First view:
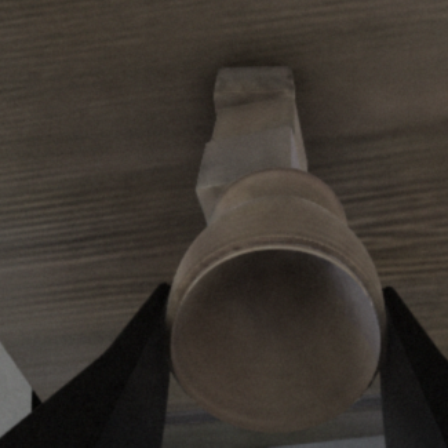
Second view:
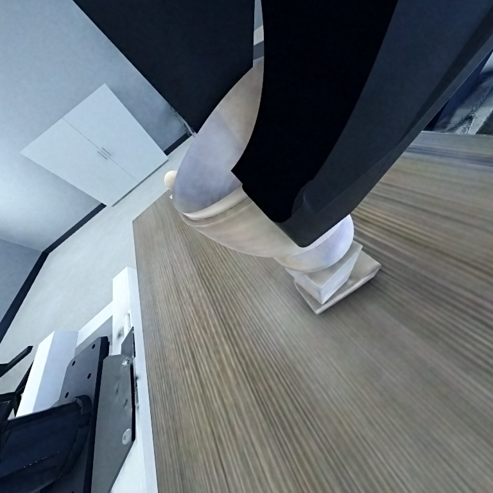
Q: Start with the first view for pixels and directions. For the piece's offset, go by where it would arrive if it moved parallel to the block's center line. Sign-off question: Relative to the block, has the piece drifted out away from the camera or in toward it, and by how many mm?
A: In toward the camera, 1.0 mm
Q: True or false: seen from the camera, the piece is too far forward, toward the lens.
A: True
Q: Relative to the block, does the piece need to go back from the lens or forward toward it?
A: Back from the lens, 1.0 mm.
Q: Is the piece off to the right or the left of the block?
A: It's off to the right.
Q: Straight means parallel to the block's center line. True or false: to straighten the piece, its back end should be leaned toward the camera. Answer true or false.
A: false
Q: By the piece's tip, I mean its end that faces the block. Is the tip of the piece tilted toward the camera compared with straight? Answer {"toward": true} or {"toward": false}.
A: {"toward": false}
